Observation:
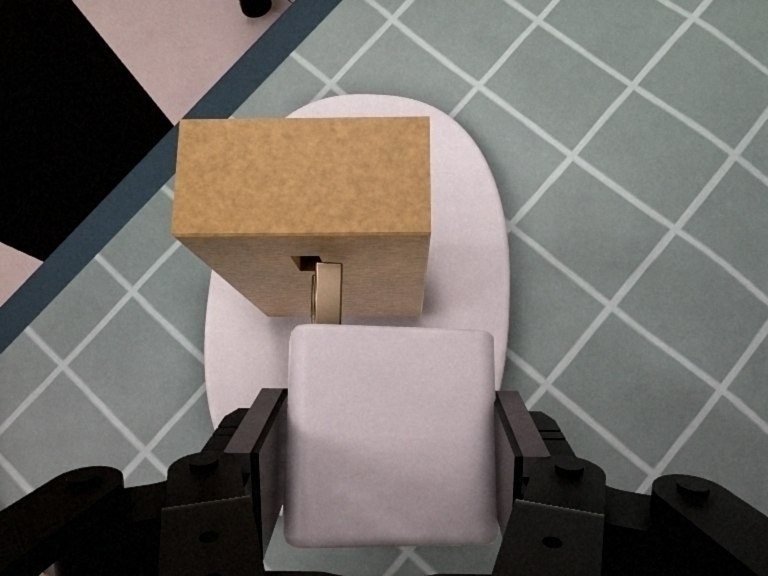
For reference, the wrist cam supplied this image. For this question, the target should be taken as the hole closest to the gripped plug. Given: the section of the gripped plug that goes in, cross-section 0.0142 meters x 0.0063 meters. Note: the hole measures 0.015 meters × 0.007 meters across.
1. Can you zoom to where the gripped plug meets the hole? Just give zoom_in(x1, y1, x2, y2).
zoom_in(150, 130, 490, 470)
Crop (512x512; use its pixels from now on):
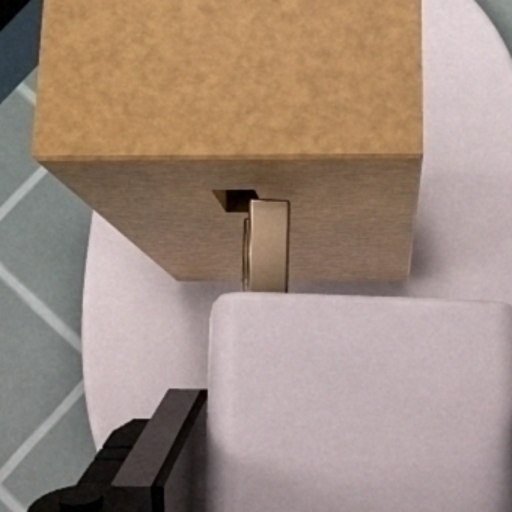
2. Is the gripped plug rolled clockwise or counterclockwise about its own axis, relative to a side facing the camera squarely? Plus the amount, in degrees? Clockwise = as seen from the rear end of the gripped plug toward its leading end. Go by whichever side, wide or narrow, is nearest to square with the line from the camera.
clockwise, 4 degrees
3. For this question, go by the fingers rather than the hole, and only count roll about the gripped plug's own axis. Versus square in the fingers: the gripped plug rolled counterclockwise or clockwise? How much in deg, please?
clockwise, 11 degrees
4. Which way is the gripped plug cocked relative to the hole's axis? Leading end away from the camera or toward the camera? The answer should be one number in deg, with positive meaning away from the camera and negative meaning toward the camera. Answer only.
0
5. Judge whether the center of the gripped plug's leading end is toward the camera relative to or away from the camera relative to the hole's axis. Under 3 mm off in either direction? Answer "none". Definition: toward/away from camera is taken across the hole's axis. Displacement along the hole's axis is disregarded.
toward
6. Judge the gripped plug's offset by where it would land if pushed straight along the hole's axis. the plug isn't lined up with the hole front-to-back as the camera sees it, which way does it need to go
back, away from the camera
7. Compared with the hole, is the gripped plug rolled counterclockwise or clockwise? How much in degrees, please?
clockwise, 12 degrees
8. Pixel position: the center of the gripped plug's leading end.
(266, 209)
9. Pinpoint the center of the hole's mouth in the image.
(239, 201)
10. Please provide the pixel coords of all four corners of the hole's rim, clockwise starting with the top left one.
(211, 189), (254, 189), (265, 212), (225, 212)
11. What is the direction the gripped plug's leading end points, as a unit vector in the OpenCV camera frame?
[0.01, -0.98, 0.22]
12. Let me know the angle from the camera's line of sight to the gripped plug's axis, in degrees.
76 degrees
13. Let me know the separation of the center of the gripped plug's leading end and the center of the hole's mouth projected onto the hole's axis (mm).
3.5 mm
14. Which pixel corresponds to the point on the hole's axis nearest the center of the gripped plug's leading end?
(239, 221)
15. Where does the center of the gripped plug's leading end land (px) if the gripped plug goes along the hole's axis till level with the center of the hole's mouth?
(266, 188)
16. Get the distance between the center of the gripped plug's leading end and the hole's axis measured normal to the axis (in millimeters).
9.7 mm
